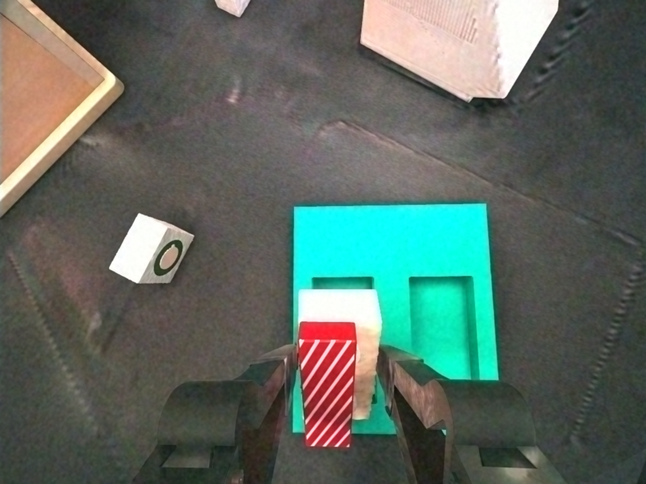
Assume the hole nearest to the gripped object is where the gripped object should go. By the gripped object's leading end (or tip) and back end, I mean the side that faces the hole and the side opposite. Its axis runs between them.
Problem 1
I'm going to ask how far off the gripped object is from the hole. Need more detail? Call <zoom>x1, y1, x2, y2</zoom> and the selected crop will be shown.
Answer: <zoom>180, 200, 440, 460</zoom>
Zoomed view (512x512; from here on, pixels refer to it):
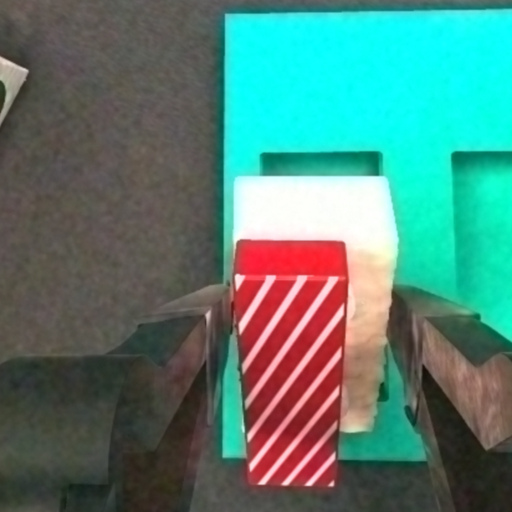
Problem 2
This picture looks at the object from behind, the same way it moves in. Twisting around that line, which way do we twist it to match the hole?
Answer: Counterclockwise.
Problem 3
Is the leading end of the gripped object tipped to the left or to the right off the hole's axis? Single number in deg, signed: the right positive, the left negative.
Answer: -1
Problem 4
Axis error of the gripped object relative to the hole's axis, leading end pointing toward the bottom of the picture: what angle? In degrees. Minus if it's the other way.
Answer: -38
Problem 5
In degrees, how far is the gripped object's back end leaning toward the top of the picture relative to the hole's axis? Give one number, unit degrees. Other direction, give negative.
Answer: -38
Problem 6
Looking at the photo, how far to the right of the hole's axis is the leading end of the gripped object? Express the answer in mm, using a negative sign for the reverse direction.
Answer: -4.1
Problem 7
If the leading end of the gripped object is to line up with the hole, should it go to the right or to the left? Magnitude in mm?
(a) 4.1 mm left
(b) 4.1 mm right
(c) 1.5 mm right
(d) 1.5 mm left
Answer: b
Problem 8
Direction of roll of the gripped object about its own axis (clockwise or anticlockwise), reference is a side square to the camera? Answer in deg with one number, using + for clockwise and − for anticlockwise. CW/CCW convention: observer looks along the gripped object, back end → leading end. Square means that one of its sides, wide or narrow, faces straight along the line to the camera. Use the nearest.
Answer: 2
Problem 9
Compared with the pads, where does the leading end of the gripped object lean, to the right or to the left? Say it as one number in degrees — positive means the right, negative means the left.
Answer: 0
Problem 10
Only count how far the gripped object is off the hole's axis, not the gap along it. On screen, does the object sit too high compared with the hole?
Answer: Yes
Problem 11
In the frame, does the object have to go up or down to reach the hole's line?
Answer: It has to go down in the frame.
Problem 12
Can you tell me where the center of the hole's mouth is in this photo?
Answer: [322, 273]
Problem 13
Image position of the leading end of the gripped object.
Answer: [308, 277]
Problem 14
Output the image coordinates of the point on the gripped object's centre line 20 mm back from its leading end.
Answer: [309, 343]
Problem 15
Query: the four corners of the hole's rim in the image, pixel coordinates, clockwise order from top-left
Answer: [259, 152], [382, 151], [389, 402], [259, 400]
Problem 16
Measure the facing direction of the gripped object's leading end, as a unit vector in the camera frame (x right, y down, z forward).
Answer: [0.03, -0.51, 0.86]
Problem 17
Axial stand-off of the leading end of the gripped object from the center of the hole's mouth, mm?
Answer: Can't tell exactly when looking along the axis: probably 5 to 25 mm. A look from the side would settle it.
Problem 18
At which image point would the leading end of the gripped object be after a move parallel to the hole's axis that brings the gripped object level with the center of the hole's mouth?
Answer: [308, 262]
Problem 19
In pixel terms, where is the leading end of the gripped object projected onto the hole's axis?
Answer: [323, 290]
